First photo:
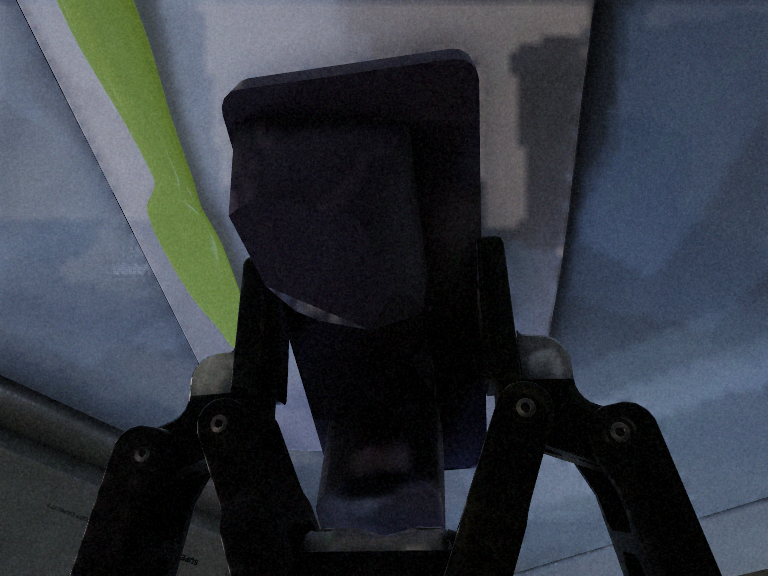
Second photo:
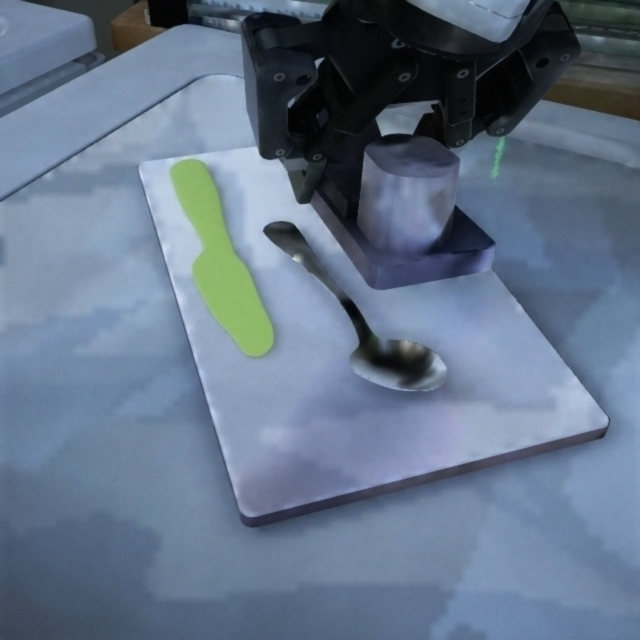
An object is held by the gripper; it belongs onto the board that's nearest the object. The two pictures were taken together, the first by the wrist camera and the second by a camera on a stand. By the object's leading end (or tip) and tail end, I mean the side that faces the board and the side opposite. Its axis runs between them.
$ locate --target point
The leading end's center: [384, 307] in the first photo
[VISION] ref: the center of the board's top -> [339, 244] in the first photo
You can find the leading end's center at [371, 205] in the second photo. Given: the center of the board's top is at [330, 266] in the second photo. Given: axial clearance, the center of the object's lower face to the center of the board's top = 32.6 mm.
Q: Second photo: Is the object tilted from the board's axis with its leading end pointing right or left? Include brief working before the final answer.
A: Leading end at [371, 205]
30 mm back along its center line: [378, 147]
If it were straight, that would be at [375, 149]
The difference has a component of 3.0 px right
At about 2.17 px/mm, that's 3.0 / 2.17 = 1.4 mm
Its tail end leans asin(1.4 / 30) = 3° that way, so its leading end points left
So: left

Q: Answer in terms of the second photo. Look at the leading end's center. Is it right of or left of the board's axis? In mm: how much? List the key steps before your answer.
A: Leading end at [371, 205], board at [330, 266]
Gap along the axis ≈ 32.6 mm
Pushed straight on, it lands at [367, 260]
Its miss has a component of 36.8 px right
Scale that way ≈ 1.97 px/mm
Offset = 36.8 / 1.97 = 18.7 mm
So: 18.7 mm right

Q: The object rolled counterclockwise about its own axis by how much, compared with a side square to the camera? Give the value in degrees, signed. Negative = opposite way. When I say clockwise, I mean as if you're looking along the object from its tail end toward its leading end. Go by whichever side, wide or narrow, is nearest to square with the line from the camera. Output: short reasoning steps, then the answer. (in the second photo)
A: Across its leading end, its midline runs from [314, 211] to [426, 199]
Square to the camera, that would run from [311, 199] to [432, 212]
So it's rolled about 26° counterclockwise
So: +26

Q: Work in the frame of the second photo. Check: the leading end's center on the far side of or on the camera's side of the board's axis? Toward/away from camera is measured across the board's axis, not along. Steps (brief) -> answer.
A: The second photo: leading end at [371, 205], board at [330, 266]
The first photo: leading end at [384, 307], board at [339, 244]
Let g be the gap along the axis, d the offset away from the second photo's camera, and s the offset to the right in the second photo
s ≈ 18.7 mm
In the second photo it looks 29.8 mm out along the axis: 0.81 g + 0.58 d - 0.02 s = 29.8
In the first photo it looks 14.7 mm out along the axis: 0.61 g - 0.79 d - 0.02 s = 14.7
Solving: g = 32.8 mm, d = 6.2 mm
So: far side

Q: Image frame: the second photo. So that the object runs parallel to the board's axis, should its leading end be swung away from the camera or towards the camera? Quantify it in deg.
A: 5° away

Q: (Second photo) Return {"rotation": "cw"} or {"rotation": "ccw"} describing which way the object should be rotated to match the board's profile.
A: {"rotation": "cw"}

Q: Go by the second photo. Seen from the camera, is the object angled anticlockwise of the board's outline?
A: Yes
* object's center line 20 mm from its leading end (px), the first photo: [381, 352]
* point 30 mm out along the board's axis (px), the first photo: [323, 300]
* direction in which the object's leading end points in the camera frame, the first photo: [0.04, -0.60, 0.80]
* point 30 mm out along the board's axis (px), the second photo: [332, 215]
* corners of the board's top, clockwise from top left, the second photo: [136, 161], [378, 128], [622, 422], [242, 517]
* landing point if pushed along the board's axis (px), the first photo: [393, 245]

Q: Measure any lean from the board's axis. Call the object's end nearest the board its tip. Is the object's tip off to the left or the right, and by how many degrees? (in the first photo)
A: The left, 3°
